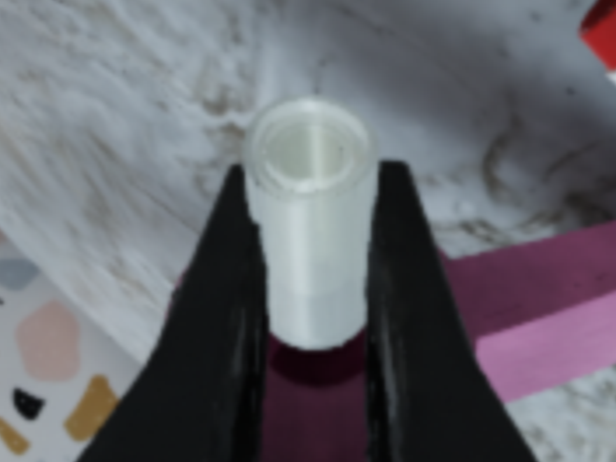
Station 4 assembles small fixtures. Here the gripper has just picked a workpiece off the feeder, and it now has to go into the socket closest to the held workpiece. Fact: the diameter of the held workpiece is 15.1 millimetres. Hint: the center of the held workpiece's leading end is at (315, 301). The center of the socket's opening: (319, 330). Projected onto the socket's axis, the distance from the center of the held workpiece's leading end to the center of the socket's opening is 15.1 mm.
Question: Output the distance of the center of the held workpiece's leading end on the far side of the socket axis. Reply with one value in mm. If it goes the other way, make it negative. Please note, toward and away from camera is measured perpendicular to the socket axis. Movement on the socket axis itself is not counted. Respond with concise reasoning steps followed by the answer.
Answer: Leading end at (315, 301), socket at (319, 330)
Gap along the axis ≈ 15.1 mm
Pushed straight in, it lands at (319, 339)
Its miss has a component of 9.2 px nearer to the camera
Scale that way ≈ 5.99 px/mm
Offset = 9.2 / 5.99 = 1.5 mm
Answer: -1.5
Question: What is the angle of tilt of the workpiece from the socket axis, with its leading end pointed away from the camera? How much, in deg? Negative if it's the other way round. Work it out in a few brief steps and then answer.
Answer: If it were straight, the workpiece would be seen about 23° from end-on
It's seen about 28° from end-on
Its tail end leans 28 - 23 = 5° further from the camera, so its leading end points nearer to the camera
Answer: -5
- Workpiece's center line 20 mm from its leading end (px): (312, 225)
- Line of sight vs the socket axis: 22°
